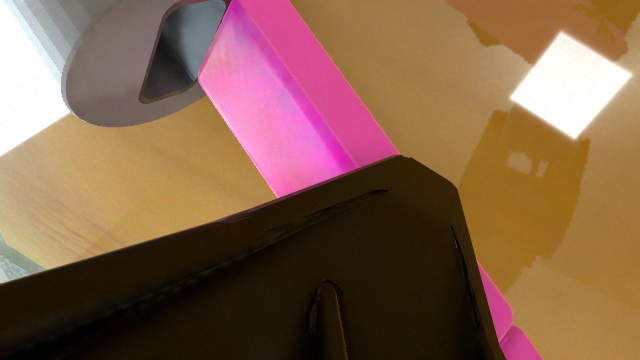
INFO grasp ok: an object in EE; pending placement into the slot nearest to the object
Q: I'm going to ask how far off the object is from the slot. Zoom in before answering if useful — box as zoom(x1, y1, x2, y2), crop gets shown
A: zoom(60, 0, 370, 310)
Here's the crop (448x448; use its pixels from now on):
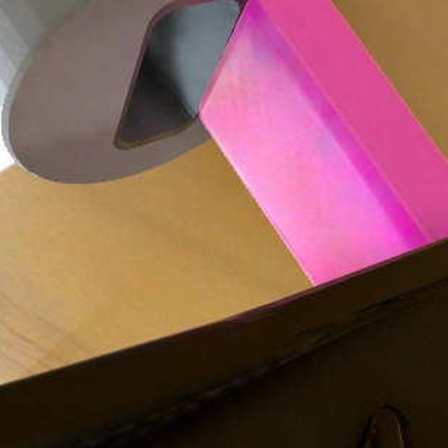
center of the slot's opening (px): (177, 76)
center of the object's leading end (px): (247, 43)
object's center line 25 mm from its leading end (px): (365, 211)
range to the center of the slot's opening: 9.3 cm
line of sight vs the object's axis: 65 degrees
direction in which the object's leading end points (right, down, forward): [-0.57, -0.81, 0.11]
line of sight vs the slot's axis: 61 degrees
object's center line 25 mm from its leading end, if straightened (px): (369, 206)
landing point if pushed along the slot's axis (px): (238, 31)
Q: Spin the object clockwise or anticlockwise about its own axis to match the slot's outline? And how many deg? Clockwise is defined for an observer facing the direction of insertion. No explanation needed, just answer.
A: clockwise, 1 degree
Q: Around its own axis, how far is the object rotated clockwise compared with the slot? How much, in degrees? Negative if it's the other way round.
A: -1
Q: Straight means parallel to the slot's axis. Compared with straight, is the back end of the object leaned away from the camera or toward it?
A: Away from the camera
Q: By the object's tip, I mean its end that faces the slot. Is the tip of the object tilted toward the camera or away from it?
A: toward
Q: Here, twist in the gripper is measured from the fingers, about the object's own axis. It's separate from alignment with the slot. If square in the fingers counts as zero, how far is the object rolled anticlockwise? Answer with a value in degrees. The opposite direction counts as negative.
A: +9
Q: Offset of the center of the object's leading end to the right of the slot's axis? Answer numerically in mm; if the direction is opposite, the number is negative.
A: +9
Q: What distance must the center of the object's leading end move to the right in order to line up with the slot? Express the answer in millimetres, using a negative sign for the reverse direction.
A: -9
